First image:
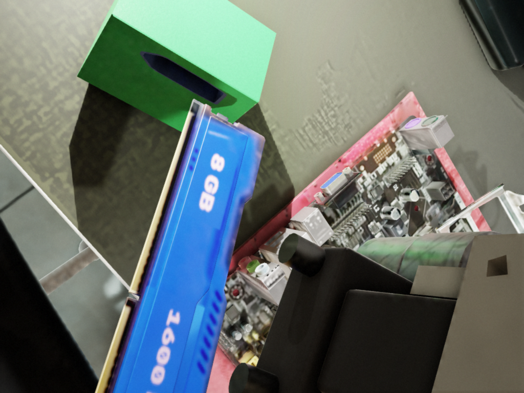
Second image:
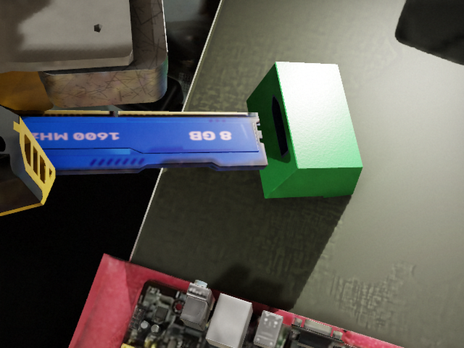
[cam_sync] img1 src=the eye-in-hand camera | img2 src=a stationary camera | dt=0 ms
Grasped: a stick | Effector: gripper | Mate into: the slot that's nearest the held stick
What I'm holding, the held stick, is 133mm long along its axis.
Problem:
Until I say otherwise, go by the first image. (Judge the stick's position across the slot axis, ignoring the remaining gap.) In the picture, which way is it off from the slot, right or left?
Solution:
right
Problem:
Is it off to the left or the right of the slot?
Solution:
right
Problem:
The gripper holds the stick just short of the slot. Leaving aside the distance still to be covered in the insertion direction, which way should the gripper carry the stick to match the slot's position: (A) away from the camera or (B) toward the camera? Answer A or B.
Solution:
A
